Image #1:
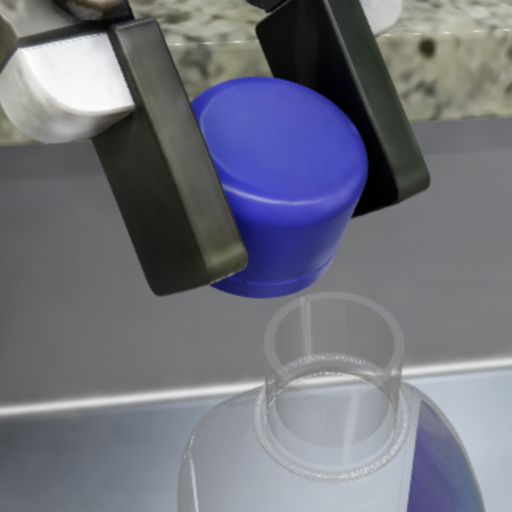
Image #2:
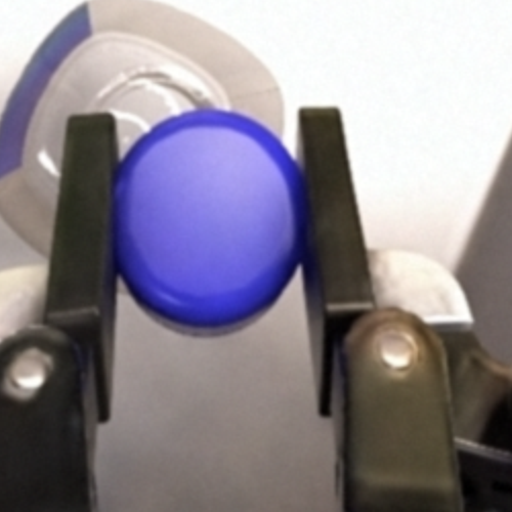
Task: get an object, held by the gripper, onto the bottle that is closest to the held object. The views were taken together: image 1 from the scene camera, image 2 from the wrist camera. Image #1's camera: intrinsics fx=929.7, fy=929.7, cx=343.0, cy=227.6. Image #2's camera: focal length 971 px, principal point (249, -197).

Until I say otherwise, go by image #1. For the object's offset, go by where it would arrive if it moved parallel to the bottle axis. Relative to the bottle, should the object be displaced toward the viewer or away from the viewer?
Toward the viewer
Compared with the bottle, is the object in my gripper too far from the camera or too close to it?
It's too far from the camera.
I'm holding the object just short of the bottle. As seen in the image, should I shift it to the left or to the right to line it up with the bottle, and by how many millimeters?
To the right, 14.6 mm
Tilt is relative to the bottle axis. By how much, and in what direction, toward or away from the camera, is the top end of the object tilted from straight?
9.3° toward the camera
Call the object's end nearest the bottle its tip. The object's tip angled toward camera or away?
away
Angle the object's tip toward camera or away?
toward
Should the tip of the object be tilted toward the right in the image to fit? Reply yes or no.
yes
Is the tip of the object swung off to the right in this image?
No.
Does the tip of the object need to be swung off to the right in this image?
Yes.
